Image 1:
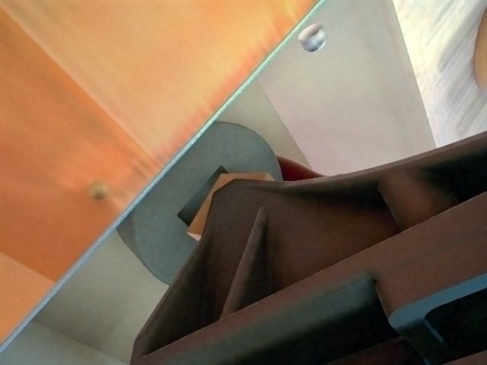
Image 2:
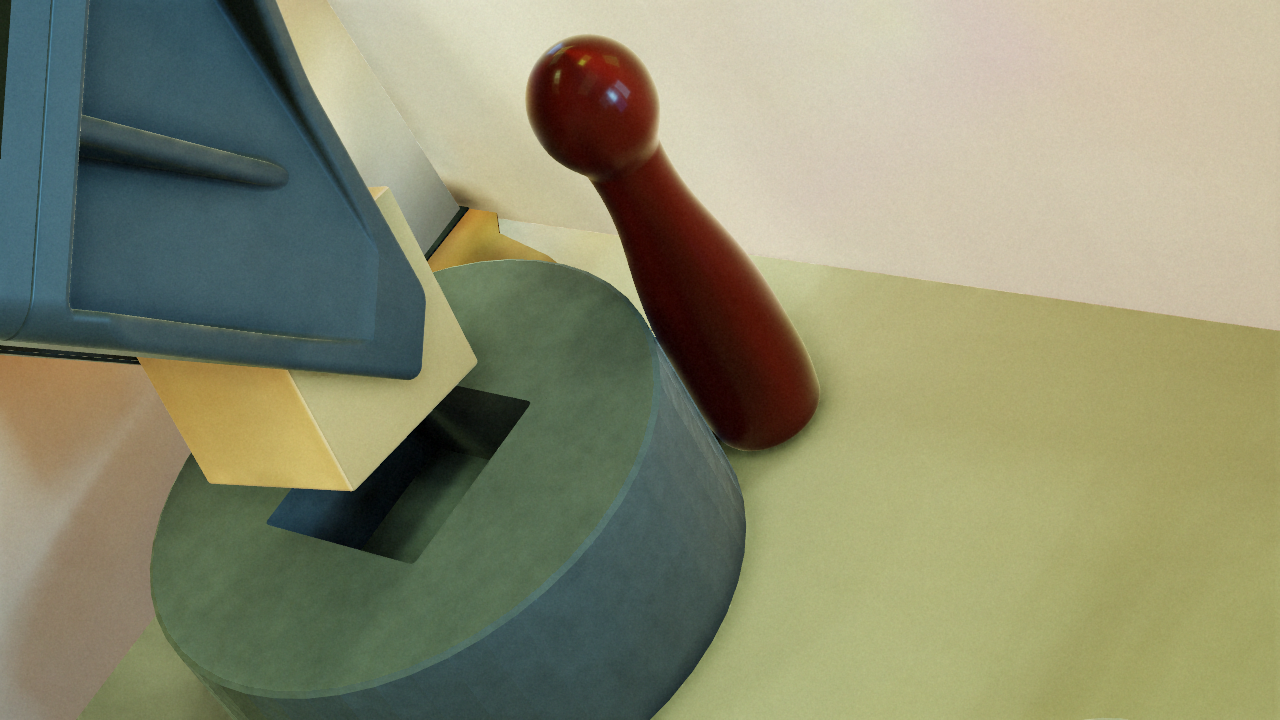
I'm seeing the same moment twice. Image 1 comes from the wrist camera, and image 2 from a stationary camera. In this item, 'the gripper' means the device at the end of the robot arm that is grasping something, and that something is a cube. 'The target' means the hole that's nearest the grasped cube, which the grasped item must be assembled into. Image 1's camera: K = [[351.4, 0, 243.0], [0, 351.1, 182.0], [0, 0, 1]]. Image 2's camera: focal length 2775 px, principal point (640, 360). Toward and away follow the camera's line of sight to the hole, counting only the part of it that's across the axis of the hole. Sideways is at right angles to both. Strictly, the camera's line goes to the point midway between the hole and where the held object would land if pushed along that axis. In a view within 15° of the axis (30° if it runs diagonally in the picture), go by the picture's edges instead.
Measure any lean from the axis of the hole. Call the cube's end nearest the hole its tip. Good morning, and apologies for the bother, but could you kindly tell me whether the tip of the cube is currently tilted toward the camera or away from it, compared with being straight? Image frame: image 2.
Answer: Toward
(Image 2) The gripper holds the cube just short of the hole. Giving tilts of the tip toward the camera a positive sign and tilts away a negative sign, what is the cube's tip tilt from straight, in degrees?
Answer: +11°
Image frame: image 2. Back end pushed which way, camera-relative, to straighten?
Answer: Toward the camera.
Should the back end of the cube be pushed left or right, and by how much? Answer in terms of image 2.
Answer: Left, 7°
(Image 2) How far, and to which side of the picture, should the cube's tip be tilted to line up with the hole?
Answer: 7° to the right
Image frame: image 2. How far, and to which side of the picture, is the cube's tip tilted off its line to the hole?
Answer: 7° to the left
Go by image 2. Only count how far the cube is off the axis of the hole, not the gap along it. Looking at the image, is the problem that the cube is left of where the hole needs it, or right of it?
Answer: It's left of it.
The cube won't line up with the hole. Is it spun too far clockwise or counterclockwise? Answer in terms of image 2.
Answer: It's spun 5° too far counterclockwise.
